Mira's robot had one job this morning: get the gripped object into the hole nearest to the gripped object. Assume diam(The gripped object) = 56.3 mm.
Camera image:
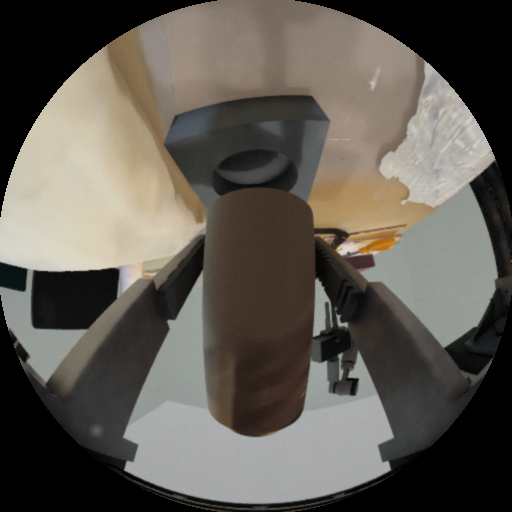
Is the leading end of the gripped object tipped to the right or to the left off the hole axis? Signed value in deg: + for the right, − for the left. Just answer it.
7
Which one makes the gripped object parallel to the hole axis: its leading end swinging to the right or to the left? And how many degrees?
Left, 7°
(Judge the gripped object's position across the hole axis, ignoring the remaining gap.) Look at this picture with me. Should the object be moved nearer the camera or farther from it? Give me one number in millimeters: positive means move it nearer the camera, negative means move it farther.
-8.7 mm
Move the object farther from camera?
Yes
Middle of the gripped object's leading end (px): (260, 217)
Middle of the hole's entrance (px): (255, 181)
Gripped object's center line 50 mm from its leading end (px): (258, 314)
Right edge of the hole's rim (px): (297, 178)
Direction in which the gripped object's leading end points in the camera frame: [0.02, -0.96, 0.27]
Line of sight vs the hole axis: 51°
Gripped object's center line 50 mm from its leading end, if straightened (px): (270, 313)
